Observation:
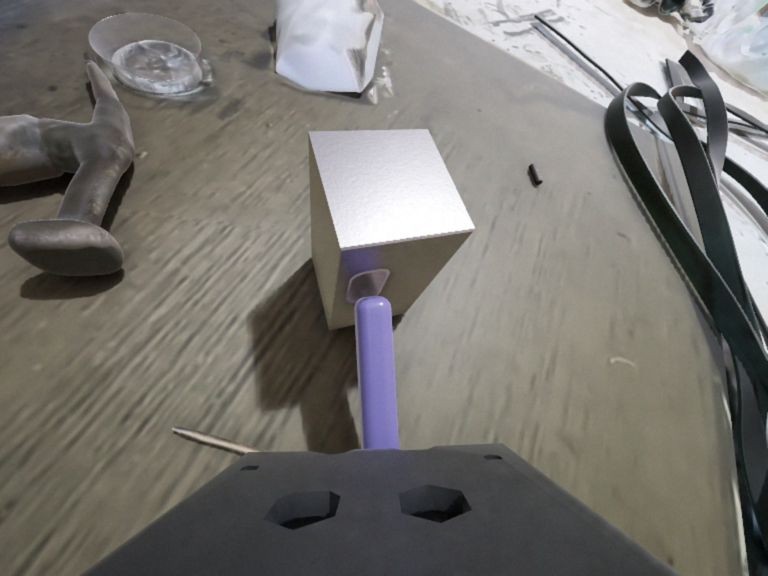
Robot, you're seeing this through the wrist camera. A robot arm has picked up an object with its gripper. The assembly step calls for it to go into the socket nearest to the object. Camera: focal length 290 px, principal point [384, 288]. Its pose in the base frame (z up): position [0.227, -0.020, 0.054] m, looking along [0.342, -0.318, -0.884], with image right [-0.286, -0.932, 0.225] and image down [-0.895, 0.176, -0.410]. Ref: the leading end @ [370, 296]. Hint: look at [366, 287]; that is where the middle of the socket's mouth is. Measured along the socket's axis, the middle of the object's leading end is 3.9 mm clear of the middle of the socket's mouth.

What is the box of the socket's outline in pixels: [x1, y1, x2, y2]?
[347, 271, 386, 301]
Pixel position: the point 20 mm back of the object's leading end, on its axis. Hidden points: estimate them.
[374, 356]
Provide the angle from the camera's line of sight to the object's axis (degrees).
89.5
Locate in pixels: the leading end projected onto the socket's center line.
[369, 297]
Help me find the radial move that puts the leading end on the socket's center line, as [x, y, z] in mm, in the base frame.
[0.0, 0.5, -0.7]
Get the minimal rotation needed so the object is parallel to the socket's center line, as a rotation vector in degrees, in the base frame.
[0, 21, 8]
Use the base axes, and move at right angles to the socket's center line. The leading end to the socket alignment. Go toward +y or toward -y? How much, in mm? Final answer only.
1 mm +y
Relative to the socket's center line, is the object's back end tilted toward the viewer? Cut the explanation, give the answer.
No
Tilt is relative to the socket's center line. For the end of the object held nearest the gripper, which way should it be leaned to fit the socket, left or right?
right
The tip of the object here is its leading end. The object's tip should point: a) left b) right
a
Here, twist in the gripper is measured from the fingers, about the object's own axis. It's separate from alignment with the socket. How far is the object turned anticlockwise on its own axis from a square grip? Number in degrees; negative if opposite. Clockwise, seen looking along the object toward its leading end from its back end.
-7.5
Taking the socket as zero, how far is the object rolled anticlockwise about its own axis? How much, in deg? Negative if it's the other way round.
7.3
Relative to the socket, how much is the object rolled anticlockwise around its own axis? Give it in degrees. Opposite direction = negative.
7.3
